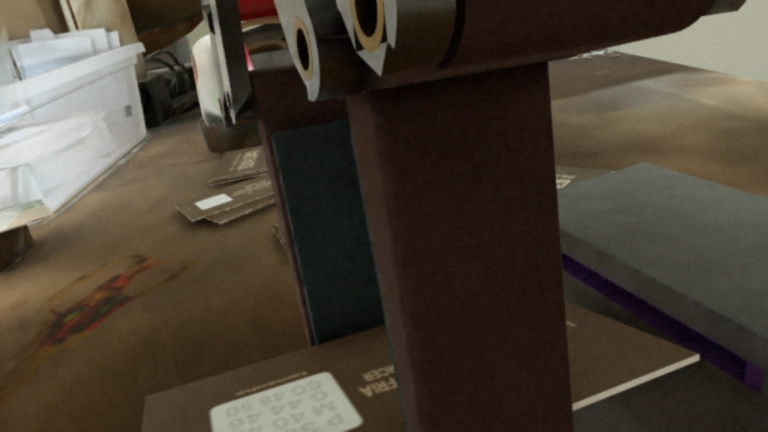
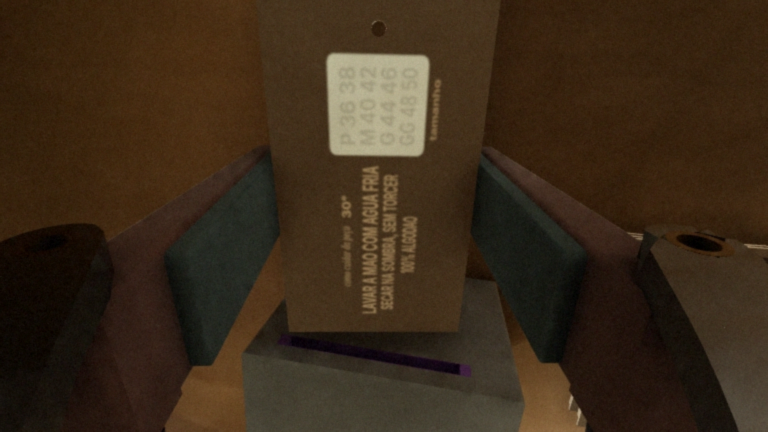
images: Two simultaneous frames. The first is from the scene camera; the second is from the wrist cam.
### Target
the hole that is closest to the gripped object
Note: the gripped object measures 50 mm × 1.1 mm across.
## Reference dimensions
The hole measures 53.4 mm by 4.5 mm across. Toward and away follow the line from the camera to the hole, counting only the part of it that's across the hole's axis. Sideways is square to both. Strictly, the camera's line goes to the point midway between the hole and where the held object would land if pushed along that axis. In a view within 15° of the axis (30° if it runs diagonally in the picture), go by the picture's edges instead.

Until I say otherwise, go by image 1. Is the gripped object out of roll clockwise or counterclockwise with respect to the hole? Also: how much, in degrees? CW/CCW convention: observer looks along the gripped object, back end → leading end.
11° counterclockwise
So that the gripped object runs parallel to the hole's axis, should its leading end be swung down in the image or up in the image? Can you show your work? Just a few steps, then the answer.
Leading end at [592, 314]
50 mm back along its center line: [363, 391]
If it were straight, that would be at [362, 400]
The difference has a component of 8.5 px up in the image
At about 5.85 px/mm, that's 8.5 / 5.85 = 1.5 mm
Its back end leans asin(1.5 / 50) = 2° that way, so its leading end points down in the image
=> Up
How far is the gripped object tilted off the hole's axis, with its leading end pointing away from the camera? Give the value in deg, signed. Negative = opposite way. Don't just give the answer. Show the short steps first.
Leading end at [592, 314]
50 mm back along its center line: [363, 391]
If it were straight, that would be at [362, 400]
The difference has a component of 2.9 px closer to the camera
At about 0.73 px/mm, that's 2.9 / 0.73 = 4.0 mm
Its back end leans asin(4.0 / 50) = 5° that way, so its leading end points farther from the camera
=> +5
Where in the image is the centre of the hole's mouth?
[628, 301]
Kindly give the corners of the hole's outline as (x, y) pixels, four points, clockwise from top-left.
[550, 246], [746, 361], [744, 383], [551, 262]
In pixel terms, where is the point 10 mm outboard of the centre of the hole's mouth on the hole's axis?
[588, 316]
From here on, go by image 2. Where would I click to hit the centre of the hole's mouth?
[372, 354]
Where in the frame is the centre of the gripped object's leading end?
[374, 330]
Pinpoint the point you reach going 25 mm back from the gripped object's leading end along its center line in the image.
[375, 257]
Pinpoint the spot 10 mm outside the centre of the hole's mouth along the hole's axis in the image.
[374, 327]
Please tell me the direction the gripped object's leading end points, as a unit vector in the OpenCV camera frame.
[-0.02, 0.91, 0.41]
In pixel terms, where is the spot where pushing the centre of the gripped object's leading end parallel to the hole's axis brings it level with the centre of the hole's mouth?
[372, 354]
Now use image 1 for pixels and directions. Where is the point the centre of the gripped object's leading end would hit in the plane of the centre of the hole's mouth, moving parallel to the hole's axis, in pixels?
[628, 300]
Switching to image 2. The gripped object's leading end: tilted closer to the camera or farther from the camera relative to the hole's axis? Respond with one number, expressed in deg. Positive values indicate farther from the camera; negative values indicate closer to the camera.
+4
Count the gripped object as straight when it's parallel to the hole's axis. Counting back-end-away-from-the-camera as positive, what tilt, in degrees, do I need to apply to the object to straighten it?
4 degrees
